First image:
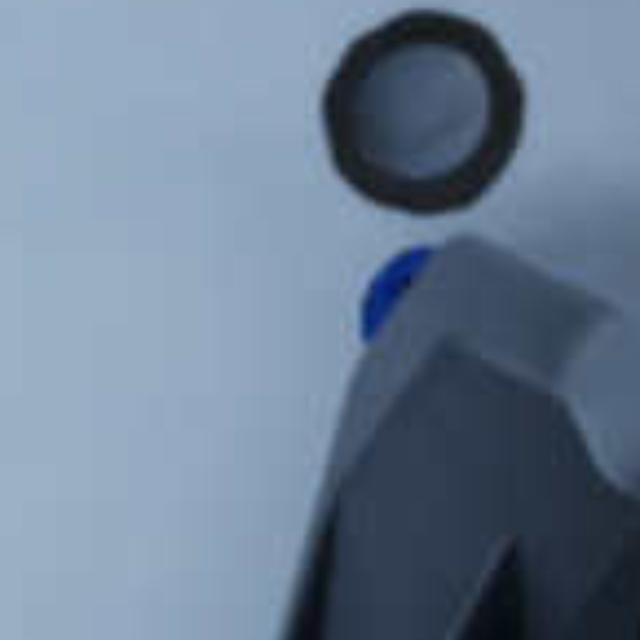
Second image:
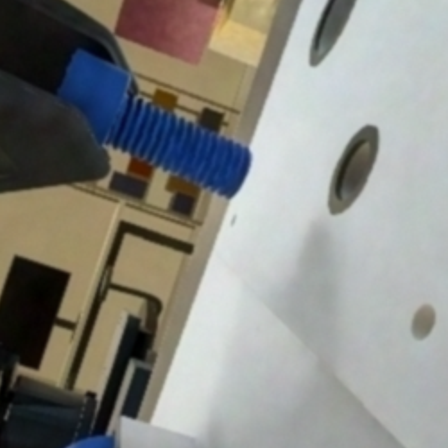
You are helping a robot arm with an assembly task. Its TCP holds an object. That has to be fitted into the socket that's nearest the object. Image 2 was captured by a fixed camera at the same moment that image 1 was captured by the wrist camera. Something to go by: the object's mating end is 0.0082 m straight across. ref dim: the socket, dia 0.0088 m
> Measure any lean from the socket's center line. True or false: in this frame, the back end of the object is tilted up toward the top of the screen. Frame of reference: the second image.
True
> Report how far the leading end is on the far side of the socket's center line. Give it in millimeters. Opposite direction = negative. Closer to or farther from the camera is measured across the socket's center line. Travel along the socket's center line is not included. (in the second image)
6.7
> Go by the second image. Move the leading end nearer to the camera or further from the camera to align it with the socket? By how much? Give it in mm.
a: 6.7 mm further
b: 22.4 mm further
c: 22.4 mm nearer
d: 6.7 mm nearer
d
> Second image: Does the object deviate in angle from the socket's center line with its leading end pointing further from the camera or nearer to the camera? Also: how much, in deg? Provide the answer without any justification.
Further, 6°
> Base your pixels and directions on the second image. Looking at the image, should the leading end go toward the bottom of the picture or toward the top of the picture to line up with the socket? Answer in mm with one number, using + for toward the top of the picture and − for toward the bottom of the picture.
5.9
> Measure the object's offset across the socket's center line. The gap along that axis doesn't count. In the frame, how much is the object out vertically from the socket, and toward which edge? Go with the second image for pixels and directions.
5.9 mm, toward the bottom edge
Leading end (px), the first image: [427, 314]
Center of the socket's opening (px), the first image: [423, 114]
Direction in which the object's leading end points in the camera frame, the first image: [-0.22, -0.09, 0.97]
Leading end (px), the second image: [239, 174]
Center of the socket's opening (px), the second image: [351, 169]
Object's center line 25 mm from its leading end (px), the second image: [81, 102]
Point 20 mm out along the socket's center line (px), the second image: [215, 120]
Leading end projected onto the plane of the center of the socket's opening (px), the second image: [320, 203]
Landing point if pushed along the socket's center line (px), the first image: [381, 249]
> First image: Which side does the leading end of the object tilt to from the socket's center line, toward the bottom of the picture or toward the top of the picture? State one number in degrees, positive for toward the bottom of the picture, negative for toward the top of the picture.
7
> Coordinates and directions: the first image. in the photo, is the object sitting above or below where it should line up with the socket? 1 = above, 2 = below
2
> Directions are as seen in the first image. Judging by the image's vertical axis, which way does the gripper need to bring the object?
Up
